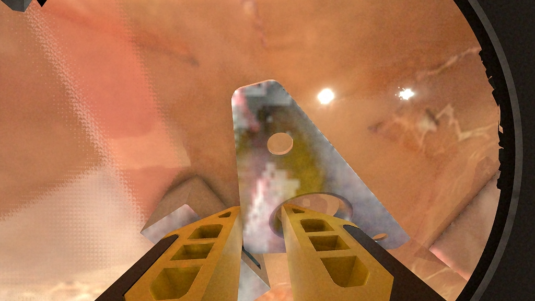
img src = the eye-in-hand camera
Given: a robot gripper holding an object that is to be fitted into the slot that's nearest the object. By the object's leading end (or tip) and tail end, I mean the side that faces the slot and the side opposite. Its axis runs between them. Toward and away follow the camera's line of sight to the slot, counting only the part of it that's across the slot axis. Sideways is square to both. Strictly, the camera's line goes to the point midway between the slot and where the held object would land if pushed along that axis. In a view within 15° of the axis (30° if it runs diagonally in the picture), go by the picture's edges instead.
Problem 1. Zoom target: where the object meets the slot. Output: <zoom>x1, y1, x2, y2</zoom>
<zoom>190, 71, 420, 301</zoom>
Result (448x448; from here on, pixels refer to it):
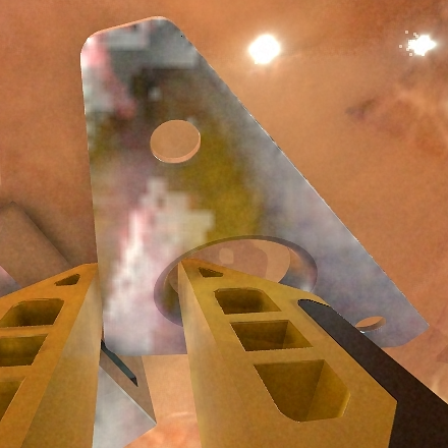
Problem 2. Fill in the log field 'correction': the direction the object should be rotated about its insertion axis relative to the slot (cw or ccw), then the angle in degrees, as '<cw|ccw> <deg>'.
cw 7.5
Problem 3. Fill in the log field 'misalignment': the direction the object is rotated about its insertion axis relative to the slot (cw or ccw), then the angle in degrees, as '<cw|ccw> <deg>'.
ccw 7.5
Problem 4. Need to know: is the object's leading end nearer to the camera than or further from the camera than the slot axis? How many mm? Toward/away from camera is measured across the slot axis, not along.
Nearer, 5 mm
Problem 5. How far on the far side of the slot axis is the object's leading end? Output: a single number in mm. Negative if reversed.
-5
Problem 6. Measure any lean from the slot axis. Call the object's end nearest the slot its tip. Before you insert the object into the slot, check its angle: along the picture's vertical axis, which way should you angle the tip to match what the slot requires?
Down
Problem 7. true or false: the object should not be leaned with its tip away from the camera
true
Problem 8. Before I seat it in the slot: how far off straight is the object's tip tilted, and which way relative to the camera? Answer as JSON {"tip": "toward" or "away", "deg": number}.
{"tip": "away", "deg": 23.6}
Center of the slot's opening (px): (111, 354)
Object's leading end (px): (113, 350)
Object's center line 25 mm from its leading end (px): (171, 320)
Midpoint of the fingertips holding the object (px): (140, 275)
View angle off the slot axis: 70.3°
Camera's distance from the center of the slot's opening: 13.0 cm
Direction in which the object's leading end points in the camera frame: [-0.73, 0.58, 0.36]
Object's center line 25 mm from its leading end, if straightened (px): (178, 308)
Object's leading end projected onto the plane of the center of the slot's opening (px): (105, 355)
